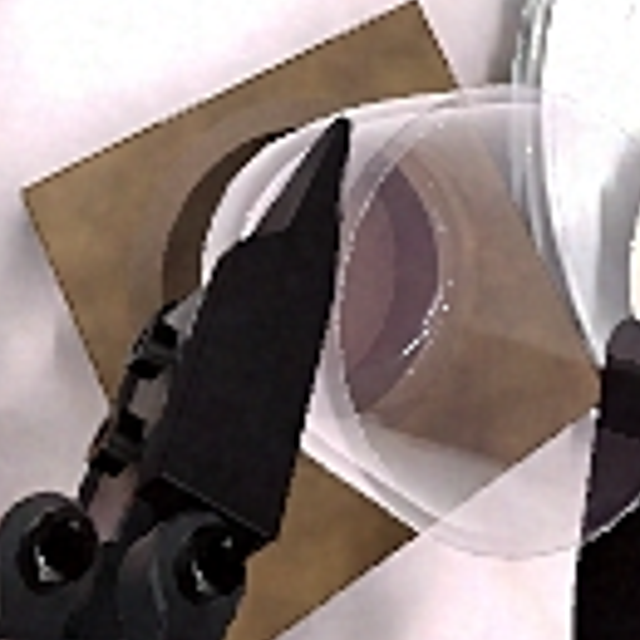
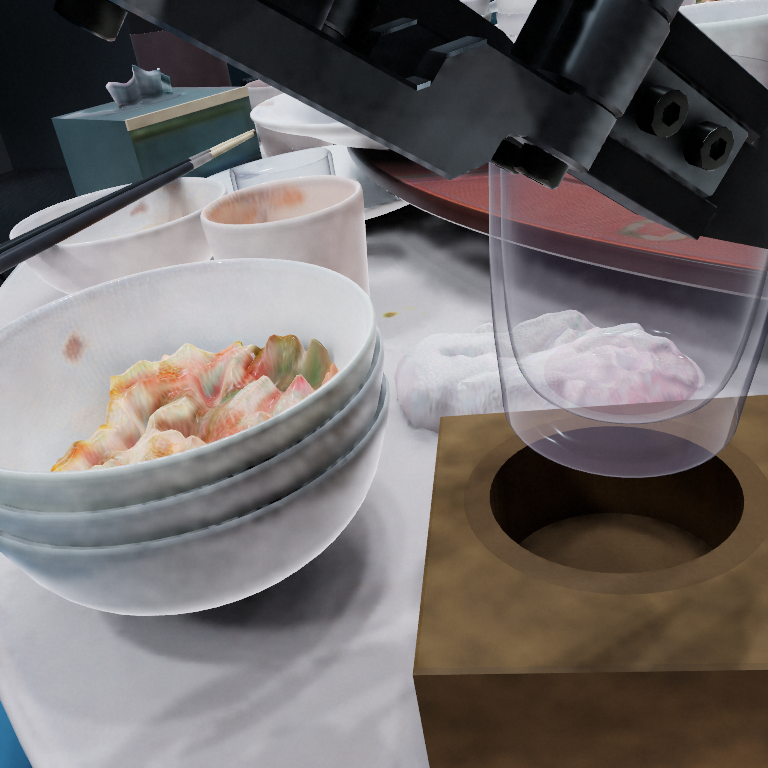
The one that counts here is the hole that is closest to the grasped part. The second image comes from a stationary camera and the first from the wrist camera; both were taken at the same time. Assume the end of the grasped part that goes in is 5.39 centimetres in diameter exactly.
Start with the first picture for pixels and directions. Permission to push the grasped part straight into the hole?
Not yet. Tilt the grasped part's back end 6° to the left, pivoting on its leading end. Move the grasped part 3 mm toward the bottom of the picture. Then guide it straight in.
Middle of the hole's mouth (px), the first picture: [305, 273]
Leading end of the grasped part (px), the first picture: [334, 264]
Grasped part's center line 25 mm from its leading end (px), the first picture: [389, 277]
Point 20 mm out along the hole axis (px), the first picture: [331, 280]
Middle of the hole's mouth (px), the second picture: [611, 490]
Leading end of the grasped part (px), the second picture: [616, 409]
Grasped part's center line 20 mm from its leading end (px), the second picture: [623, 329]
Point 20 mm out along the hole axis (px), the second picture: [609, 415]
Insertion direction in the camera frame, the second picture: [0.15, 0.87, 0.47]
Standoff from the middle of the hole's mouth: 20 mm
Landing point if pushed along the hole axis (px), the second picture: [617, 484]
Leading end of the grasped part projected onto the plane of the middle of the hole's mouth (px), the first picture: [308, 259]
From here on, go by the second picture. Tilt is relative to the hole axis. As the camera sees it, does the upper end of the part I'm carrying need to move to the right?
No
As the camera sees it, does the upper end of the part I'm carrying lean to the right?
Yes
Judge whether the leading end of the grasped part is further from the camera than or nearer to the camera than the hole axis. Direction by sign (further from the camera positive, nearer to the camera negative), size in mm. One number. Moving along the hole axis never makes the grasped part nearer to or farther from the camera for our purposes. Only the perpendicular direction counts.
2
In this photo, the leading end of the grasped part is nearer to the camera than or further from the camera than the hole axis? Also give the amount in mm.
Further, 2 mm
